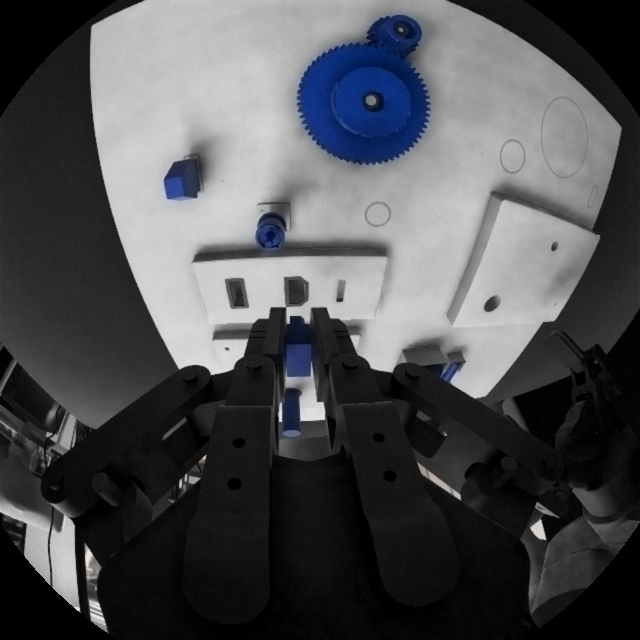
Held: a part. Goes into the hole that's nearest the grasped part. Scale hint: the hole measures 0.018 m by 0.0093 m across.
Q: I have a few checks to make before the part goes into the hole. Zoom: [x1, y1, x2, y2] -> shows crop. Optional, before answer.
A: [220, 240, 370, 390]
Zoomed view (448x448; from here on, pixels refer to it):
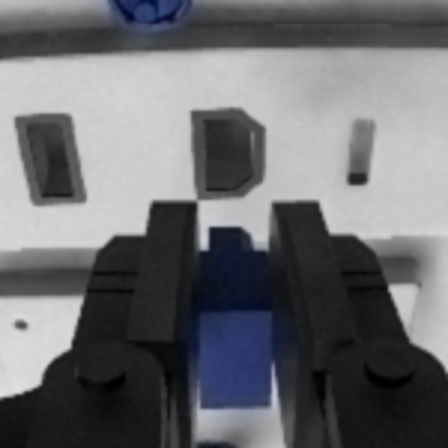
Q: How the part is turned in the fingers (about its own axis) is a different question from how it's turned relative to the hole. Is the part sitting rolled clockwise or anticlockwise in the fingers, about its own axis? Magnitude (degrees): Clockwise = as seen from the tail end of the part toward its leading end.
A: anticlockwise, 0.1°
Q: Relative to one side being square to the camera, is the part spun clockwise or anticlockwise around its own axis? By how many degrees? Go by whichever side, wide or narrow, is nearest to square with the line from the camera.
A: clockwise, 2.7°
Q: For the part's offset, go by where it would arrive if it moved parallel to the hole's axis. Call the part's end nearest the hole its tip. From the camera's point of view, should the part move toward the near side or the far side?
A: Toward the near side.
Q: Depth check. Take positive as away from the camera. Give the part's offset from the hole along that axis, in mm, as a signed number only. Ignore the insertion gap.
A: +3.8
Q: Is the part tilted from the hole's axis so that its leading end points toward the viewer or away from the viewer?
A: away
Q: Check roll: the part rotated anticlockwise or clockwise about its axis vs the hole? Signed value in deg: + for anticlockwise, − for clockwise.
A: -1.6
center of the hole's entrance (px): (229, 156)
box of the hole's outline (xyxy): [205, 120, 251, 190]
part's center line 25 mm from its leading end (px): (235, 359)
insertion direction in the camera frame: [-0.09, -0.68, 0.73]
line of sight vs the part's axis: 36.7°
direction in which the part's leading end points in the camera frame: [-0.10, -0.57, 0.81]
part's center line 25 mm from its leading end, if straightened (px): (234, 374)
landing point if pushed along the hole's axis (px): (226, 171)
